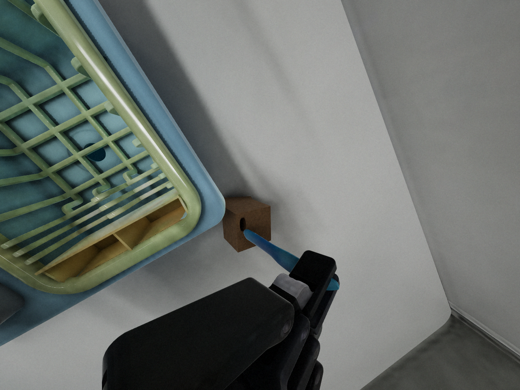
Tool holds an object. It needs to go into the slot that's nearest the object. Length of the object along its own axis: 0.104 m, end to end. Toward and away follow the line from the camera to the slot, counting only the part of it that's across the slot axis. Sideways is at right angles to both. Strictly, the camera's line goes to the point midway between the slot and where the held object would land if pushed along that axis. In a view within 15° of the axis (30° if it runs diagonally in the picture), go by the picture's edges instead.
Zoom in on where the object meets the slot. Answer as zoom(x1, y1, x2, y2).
zoom(190, 170, 290, 270)
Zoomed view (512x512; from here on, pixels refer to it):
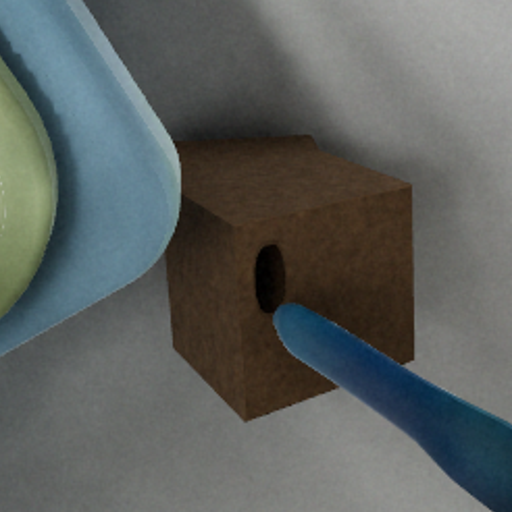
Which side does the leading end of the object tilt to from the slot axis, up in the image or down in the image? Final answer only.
Down
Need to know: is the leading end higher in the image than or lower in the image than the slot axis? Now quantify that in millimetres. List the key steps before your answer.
Leading end at (277, 318), slot at (270, 279)
Gap along the axis ≈ 7.0 mm
Pushed straight in, it lands at (261, 306)
Its miss has a component of 27.2 px down in the image
Scale that way ≈ 4.66 px/mm
Offset = 27.2 / 4.66 = 5.8 mm
Final answer: 5.8 mm lower
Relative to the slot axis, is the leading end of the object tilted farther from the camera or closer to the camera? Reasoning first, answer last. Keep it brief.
If it were straight, the object would be seen about 36° from end-on
It's seen about 39° from end-on
Its back end leans 39 - 36 = 3° farther from the camera, so its leading end points closer to the camera
Final answer: Closer
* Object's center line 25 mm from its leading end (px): (347, 363)
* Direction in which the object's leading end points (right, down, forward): [-0.61, -0.17, 0.78]
